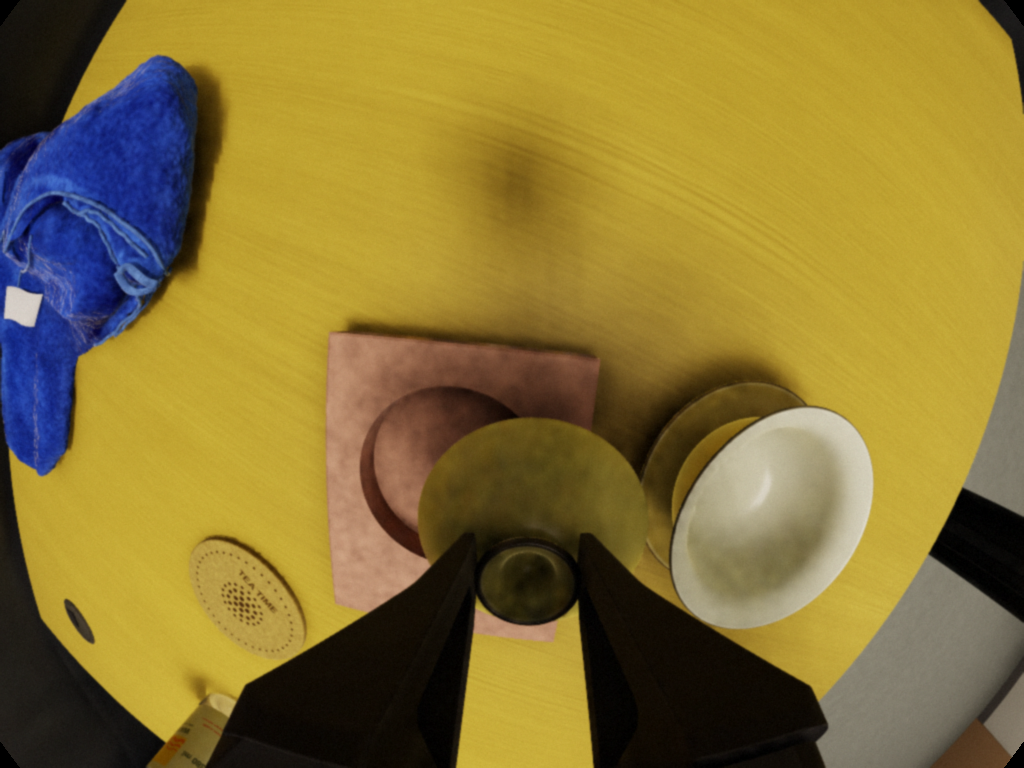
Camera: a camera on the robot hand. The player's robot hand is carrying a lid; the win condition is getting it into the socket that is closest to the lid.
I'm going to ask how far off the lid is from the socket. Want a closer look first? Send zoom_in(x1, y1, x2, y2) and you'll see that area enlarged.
zoom_in(270, 220, 810, 760)
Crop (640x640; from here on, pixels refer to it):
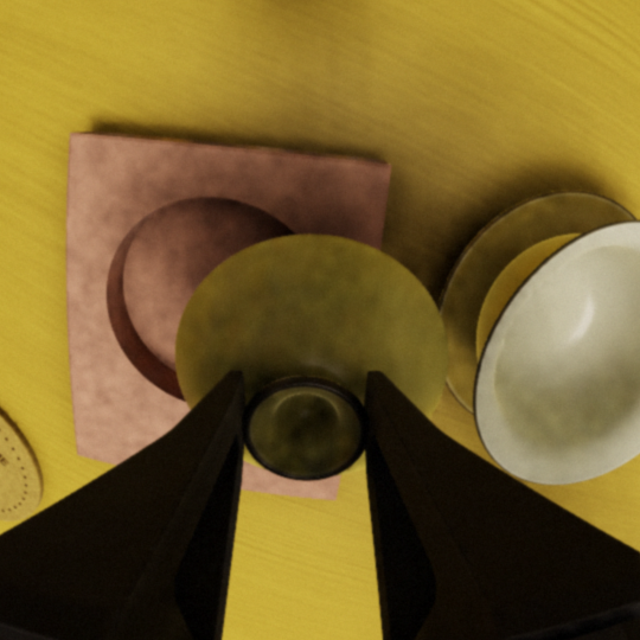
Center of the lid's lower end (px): (310, 367)
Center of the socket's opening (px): (212, 311)
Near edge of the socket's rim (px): (243, 202)
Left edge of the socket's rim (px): (108, 274)
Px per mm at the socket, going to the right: 2.9
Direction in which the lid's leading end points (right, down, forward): [0.08, -0.13, 0.99]
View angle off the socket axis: 24.3°
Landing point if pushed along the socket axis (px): (313, 320)
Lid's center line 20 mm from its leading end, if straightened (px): (308, 404)
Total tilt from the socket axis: 0.7°
